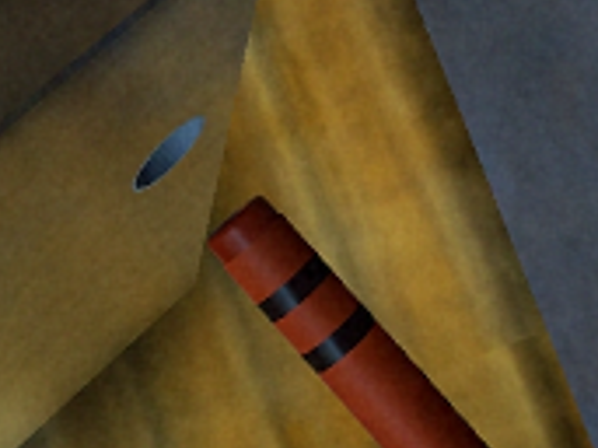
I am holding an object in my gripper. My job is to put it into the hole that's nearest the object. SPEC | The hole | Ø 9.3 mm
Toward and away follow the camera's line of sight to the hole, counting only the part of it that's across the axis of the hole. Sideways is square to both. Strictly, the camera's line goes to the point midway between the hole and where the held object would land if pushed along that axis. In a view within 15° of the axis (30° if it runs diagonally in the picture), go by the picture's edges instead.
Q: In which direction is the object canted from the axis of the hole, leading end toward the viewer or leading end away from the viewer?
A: toward
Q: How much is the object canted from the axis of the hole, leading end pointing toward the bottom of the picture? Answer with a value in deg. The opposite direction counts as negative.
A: -5
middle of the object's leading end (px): (231, 216)
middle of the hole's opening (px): (168, 154)
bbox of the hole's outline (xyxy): [135, 119, 201, 188]
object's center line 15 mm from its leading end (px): (334, 332)
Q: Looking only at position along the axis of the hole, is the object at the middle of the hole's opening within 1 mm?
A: no
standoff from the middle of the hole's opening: 9.1 mm
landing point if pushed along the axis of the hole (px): (167, 154)
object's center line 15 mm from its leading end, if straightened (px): (342, 323)
